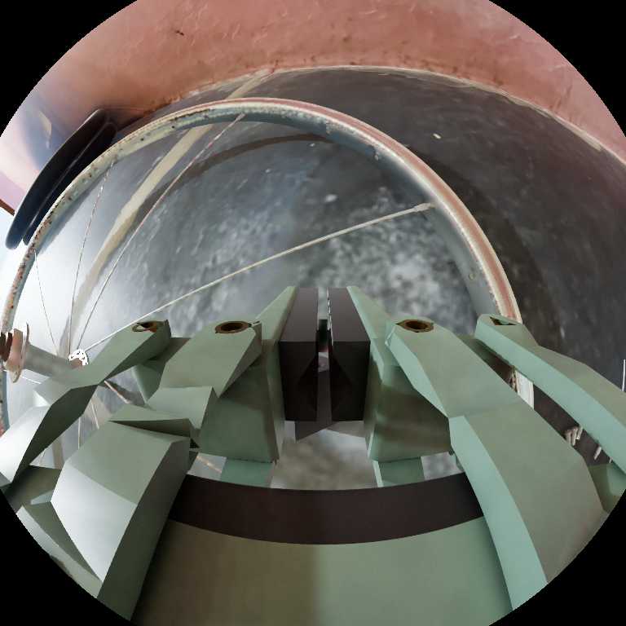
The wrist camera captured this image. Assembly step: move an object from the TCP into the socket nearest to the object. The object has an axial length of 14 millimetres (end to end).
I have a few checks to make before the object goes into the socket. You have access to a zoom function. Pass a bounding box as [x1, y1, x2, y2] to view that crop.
[270, 290, 370, 390]
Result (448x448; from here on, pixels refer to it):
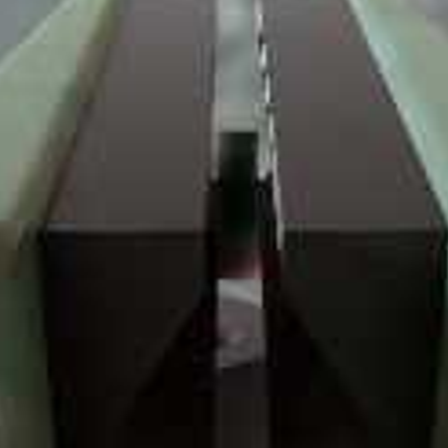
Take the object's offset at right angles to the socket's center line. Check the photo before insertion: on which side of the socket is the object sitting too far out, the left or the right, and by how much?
The right, 3.0 mm
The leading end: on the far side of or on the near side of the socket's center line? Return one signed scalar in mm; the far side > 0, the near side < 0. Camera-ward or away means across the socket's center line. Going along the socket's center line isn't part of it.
-6.8
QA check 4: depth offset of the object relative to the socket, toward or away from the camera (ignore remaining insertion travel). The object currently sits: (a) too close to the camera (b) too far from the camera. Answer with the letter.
a
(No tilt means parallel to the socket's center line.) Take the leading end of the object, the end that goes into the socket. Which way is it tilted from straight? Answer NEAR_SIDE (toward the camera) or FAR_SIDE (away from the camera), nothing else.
NEAR_SIDE
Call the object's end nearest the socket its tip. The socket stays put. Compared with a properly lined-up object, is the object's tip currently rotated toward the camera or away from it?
The tip is rotated 7° toward the camera.
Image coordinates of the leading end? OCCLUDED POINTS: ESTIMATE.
[237, 279]
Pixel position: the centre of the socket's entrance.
[206, 337]
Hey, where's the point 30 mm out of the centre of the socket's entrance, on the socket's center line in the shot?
[201, 30]
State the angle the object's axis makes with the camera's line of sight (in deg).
82°
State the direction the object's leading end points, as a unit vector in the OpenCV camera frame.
[0.00, 1.00, -0.02]
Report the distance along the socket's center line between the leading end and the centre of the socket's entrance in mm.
7.7 mm
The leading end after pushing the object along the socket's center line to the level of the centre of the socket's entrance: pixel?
[238, 359]
